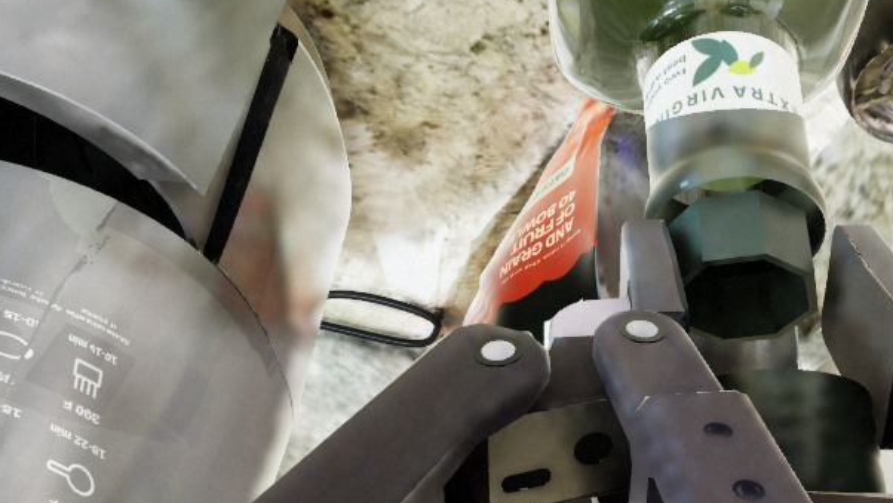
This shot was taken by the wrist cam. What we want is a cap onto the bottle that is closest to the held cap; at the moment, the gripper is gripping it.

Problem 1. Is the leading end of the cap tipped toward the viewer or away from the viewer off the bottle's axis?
Toward

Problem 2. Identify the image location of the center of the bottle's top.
(743, 301)

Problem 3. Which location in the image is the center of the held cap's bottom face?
(766, 405)

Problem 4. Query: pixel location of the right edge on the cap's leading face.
(872, 399)

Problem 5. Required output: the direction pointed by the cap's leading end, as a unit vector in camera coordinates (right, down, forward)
[0.01, -0.87, 0.50]

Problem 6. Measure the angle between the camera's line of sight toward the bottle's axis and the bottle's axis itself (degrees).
55°

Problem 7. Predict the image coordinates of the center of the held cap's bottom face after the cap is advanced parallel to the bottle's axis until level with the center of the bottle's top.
(754, 301)
